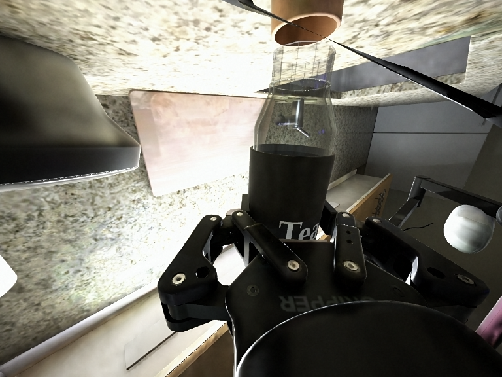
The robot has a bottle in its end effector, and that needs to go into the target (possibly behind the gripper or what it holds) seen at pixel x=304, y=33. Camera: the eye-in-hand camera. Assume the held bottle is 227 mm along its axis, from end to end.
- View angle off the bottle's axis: 73°
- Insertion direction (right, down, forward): [-0.05, -0.93, -0.37]
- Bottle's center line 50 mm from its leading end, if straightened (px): (298, 132)
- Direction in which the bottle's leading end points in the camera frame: [0.04, -0.93, -0.38]
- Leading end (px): (303, 54)
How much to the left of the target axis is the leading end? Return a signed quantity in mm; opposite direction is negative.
0.0
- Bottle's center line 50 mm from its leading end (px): (292, 132)
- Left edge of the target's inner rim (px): (274, 39)
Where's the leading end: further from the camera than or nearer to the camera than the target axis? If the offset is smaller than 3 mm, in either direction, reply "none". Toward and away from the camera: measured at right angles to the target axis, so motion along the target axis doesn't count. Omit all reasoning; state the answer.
Nearer
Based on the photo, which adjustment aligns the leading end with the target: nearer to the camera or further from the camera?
Further
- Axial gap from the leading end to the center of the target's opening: 15.8 mm
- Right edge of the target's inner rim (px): (336, 27)
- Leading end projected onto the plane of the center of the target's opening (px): (304, 23)
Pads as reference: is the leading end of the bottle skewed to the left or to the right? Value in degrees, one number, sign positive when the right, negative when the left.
1
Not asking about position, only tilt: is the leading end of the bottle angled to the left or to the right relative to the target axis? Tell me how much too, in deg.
Right, 5°
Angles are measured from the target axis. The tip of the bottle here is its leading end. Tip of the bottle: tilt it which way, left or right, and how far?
5° to the left
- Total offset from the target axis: 13.2 mm
